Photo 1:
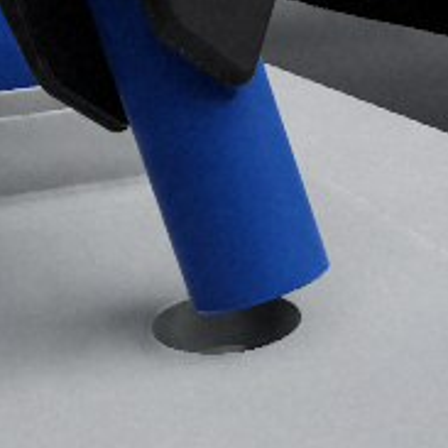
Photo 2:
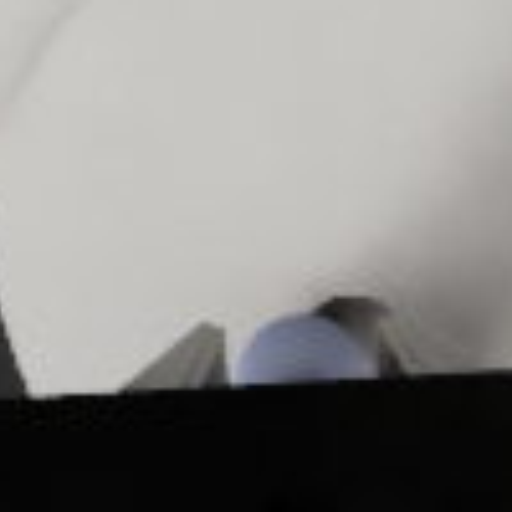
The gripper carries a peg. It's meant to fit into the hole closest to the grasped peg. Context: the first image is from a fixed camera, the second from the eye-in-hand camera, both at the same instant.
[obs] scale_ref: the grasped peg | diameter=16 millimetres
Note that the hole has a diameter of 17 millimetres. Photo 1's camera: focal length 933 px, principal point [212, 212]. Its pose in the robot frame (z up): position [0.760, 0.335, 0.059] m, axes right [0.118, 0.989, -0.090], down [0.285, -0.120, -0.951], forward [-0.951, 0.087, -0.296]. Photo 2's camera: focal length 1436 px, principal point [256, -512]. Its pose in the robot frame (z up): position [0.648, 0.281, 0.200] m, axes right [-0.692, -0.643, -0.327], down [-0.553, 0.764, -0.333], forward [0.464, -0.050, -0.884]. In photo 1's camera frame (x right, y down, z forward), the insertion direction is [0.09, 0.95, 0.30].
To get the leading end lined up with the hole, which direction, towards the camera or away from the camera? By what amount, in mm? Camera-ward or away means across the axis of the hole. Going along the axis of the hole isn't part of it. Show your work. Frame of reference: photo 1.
Photo 1: leading end at [262, 289], hole at [226, 319]
Photo 2: leading end at [302, 392], hole at [357, 380]
Let g be the gap along the axis, d the offset away from photo 1's camera, and s the offset to the right in photo 1
s ≈ 4.5 mm
In photo 1 it looks 2.9 mm out along the axis: 0.91 g + 0.4 d - 0.01 s = 2.9
In photo 2 it looks -2.5 mm across the axis (down is positive): 1.0 d + 0.07 s = -2.5
Solving: g = 4.5 mm, d = -2.8 mm
Answer: Away, 2.8 mm
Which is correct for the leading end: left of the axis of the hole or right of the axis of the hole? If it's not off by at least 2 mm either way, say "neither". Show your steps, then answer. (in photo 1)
Leading end at [262, 289], hole at [226, 319]
Gap along the axis ≈ 4.5 mm
Pushed straight in, it lands at [265, 326]
Its miss has a component of 38.9 px right
Scale that way ≈ 8.72 px/mm
Offset = 38.9 / 8.72 = 4.5 mm
Answer: Right
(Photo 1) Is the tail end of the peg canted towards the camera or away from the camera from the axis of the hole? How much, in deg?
Away, 12 degrees
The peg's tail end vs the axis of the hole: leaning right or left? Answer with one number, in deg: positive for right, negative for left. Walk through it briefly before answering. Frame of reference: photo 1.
Leading end at [262, 289]
20 mm back along its center line: [204, 119]
If it were straight, that would be at [248, 113]
The difference has a component of 44.2 px left
At about 9.29 px/mm, that's 44.2 / 9.29 = 4.8 mm
Its tail end leans asin(4.8 / 20) = 14° that way, so its leading end points right
Answer: -14
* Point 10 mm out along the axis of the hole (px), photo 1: [218, 238]
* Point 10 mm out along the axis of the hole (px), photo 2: [333, 399]
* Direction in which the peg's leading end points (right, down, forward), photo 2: [0.01, 0.35, 0.94]
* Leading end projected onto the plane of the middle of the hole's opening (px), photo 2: [314, 384]
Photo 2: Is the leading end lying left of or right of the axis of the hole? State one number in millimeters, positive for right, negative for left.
-5.2
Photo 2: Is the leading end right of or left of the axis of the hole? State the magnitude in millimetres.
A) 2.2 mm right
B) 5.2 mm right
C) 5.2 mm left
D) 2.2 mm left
C
